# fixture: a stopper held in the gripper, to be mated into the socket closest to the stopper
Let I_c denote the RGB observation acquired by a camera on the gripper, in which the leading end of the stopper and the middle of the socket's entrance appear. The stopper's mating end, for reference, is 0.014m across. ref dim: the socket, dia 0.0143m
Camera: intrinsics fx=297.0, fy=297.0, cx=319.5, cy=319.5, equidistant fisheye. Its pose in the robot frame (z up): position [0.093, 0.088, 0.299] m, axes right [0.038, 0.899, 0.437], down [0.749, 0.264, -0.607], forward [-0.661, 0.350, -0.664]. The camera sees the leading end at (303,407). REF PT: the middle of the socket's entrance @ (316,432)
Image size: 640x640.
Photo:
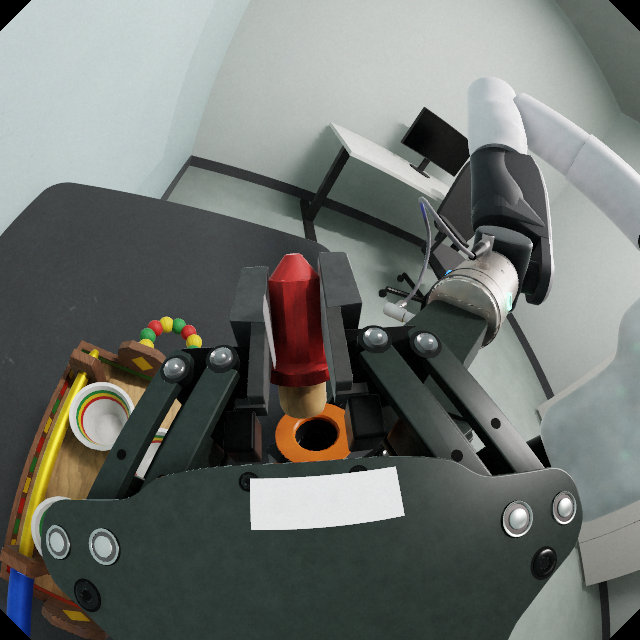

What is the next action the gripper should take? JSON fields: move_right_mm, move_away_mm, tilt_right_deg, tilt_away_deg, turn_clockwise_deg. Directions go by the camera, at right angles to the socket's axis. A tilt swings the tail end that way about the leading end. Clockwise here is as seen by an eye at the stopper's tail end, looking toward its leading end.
{"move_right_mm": 3.1, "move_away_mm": 0.0, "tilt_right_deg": -1, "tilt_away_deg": -15, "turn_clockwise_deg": 0}
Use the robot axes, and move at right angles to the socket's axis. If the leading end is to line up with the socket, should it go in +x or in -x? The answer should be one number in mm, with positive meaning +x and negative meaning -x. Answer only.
-0.2
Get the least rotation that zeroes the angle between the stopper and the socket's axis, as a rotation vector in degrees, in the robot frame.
[0, 13, 7]
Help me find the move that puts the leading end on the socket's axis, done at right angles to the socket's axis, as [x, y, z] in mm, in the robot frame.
[-0.2, 2.8, 1.4]
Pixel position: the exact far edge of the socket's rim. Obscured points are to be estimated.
(314,415)
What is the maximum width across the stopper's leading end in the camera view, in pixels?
44
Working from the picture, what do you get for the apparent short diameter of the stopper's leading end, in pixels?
24
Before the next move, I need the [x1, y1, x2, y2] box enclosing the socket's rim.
[293, 415, 337, 450]
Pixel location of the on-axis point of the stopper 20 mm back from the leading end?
(298,347)
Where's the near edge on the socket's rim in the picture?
(318,450)
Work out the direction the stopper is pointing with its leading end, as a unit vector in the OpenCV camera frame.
[0.04, 0.95, 0.29]
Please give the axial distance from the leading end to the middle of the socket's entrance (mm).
13.3
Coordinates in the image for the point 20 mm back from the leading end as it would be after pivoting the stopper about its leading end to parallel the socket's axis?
(297,356)
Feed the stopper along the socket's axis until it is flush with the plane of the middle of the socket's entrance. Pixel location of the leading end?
(306,433)
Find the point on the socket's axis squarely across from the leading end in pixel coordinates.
(313,406)
